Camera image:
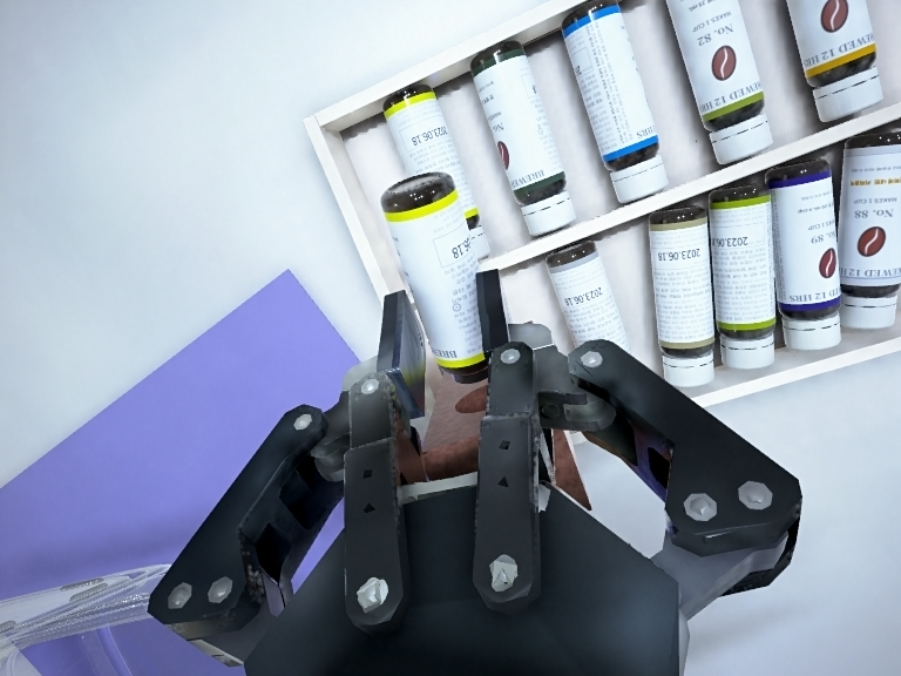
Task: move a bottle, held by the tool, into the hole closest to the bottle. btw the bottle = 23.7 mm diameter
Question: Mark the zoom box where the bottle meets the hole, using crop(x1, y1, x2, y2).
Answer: crop(280, 150, 640, 510)
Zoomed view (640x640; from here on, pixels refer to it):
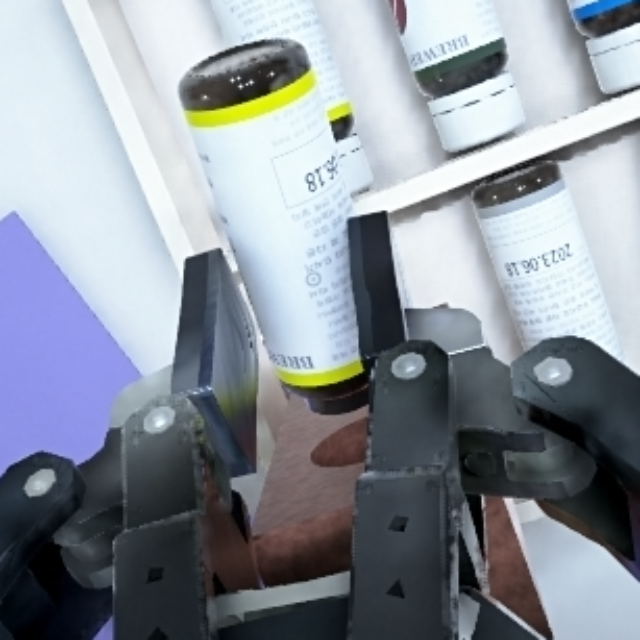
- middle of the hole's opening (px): (373, 435)
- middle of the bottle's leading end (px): (344, 391)
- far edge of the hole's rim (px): (366, 416)
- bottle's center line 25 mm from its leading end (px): (310, 282)
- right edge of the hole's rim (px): (436, 411)
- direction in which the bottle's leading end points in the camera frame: [0.28, 0.84, 0.46]
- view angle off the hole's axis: 72 deg
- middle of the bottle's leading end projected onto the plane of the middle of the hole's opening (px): (359, 430)
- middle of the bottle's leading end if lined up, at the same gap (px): (358, 395)
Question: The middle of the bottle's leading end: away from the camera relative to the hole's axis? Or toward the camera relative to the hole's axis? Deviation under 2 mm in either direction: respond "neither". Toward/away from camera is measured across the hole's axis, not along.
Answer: away
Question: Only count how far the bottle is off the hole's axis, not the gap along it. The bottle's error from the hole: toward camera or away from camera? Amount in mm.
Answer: Away from camera, 6 mm.
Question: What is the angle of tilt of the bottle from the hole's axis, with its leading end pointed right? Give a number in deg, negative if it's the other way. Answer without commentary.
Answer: -3
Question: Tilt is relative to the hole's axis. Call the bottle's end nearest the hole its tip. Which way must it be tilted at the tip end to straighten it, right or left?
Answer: right
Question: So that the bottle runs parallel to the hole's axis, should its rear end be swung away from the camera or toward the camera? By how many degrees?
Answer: 16 deg away
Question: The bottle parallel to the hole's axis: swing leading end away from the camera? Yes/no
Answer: no
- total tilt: 16 deg
